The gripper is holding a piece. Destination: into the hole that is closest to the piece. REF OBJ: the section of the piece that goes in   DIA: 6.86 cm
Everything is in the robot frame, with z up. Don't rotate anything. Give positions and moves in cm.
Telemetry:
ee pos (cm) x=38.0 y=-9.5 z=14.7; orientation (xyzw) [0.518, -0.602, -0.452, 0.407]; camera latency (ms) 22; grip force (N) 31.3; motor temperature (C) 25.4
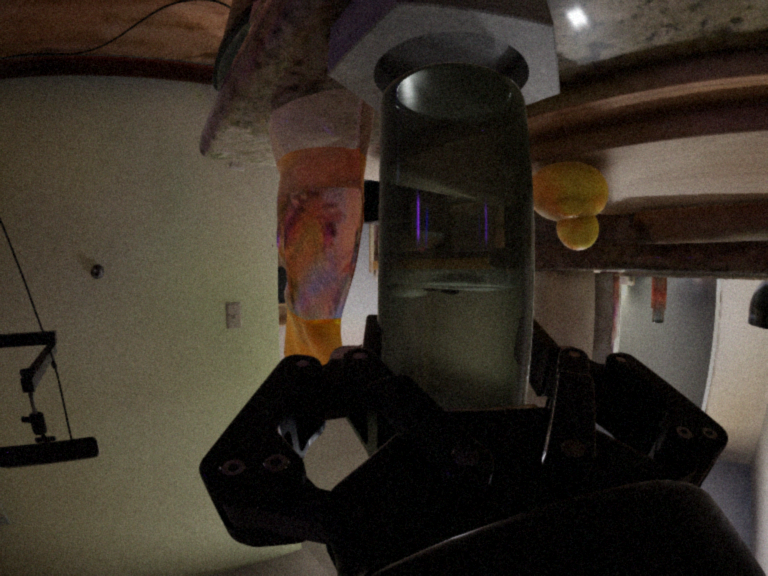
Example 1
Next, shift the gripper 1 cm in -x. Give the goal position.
x=37.0 y=-9.5 z=14.7
